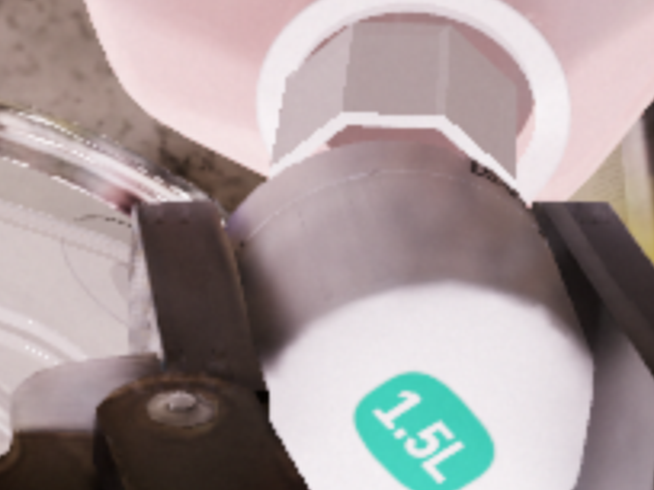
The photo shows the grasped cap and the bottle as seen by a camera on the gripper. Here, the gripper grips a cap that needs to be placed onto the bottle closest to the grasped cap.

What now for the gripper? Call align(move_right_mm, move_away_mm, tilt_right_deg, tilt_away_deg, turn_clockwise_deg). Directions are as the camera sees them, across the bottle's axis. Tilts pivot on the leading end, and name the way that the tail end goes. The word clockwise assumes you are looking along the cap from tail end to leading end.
align(0.7, 2.6, -13, 5, 0)
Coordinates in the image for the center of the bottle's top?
[389, 215]
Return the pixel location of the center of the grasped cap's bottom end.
[375, 287]
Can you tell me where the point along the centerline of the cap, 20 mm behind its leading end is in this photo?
[418, 418]
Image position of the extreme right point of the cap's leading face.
[547, 284]
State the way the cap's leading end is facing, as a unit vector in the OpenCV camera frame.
[0.00, -0.47, 0.88]
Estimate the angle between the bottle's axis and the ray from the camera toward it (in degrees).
35°
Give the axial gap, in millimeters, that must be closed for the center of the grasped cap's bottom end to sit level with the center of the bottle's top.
15 mm
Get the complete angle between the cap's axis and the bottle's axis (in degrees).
14°
